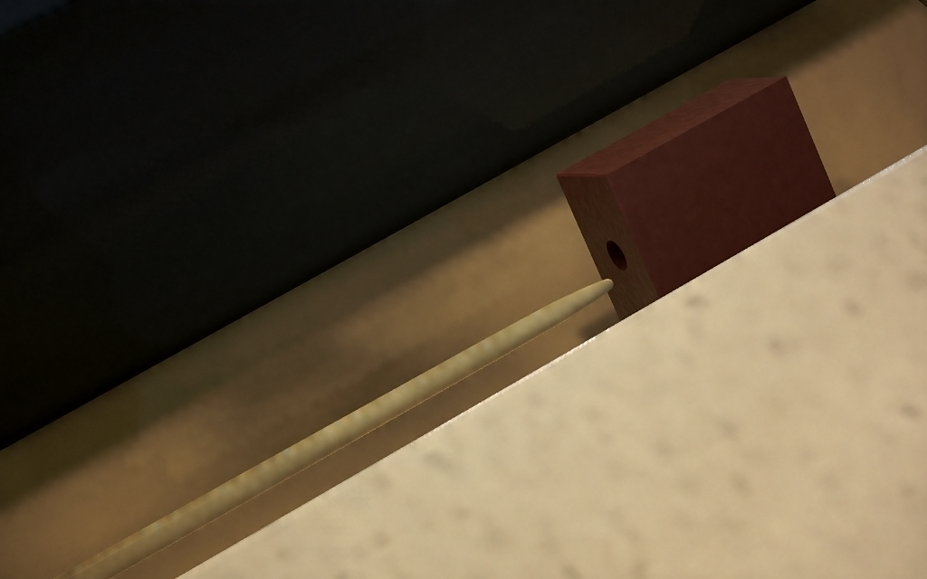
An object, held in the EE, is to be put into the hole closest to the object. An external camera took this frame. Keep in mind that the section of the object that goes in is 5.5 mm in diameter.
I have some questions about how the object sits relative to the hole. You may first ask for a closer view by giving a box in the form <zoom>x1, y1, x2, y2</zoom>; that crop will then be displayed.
<zoom>510, 170, 690, 350</zoom>
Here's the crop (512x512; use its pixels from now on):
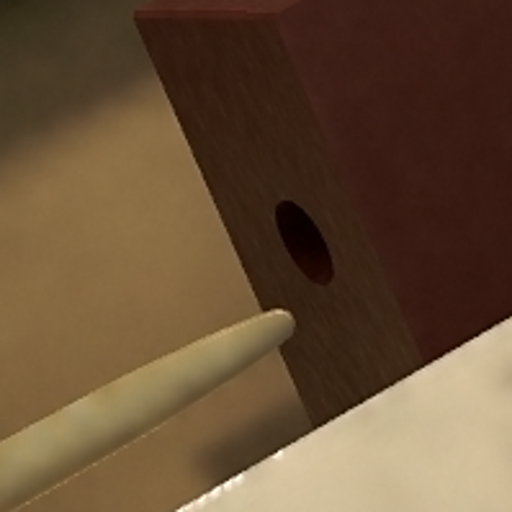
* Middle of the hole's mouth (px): (304, 242)
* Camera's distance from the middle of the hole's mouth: 61.3 cm
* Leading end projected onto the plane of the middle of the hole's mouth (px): (333, 293)
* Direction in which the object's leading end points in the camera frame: [0.83, -0.45, 0.34]
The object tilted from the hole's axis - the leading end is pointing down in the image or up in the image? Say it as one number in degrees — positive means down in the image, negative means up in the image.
0
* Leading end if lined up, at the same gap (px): (260, 267)
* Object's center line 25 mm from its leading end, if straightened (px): (42, 459)
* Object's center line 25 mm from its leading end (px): (41, 457)
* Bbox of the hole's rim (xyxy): [275, 200, 333, 285]
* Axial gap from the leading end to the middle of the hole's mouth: 4.5 mm
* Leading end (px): (290, 318)
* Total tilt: 0°
